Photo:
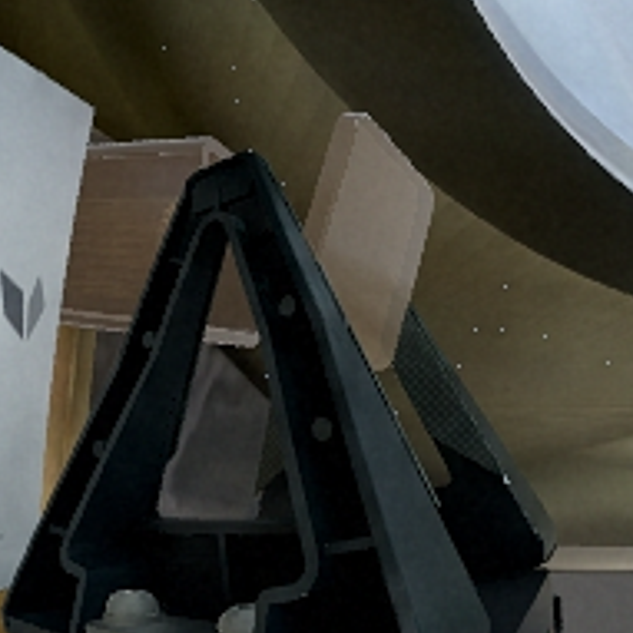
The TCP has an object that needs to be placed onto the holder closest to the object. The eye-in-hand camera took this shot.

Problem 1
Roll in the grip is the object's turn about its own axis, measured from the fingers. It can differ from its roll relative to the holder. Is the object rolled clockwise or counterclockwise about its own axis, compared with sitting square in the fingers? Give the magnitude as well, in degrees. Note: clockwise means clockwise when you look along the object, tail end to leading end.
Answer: 0.5 degrees clockwise
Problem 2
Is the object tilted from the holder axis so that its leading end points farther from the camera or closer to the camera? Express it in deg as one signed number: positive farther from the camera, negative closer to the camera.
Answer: 14.7
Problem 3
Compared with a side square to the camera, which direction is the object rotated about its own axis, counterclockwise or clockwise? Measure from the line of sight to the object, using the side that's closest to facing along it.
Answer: Clockwise
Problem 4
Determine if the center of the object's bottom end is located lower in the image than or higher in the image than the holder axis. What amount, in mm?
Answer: 0.5 mm higher
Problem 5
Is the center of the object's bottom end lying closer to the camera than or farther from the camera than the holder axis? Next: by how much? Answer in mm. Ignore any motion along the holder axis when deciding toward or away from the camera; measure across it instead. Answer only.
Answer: 10.7 mm closer
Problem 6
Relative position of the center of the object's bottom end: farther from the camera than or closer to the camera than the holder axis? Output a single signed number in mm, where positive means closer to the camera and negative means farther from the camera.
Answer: 10.7
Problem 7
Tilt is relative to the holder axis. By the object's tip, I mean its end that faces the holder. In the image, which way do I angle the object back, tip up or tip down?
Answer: Tip down
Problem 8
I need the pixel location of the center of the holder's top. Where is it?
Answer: [235, 251]
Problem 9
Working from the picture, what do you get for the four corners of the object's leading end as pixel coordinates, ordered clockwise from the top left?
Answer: [340, 102], [421, 191], [374, 369], [269, 343]
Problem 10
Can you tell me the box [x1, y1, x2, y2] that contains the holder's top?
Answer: [177, 129, 276, 349]
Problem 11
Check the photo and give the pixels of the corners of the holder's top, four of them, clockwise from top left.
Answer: [205, 129], [276, 191], [260, 349], [177, 337]
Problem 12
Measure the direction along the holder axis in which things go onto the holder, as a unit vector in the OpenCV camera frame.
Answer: [-0.95, -0.03, 0.31]
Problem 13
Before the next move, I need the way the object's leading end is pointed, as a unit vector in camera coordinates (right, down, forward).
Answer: [-0.83, -0.16, 0.53]
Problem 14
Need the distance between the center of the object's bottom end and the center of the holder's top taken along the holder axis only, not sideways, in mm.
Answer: 29.4
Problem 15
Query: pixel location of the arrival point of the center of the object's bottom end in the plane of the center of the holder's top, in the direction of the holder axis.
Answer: [212, 248]
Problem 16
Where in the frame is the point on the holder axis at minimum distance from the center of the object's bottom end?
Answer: [372, 256]
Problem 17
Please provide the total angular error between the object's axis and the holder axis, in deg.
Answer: 16.5
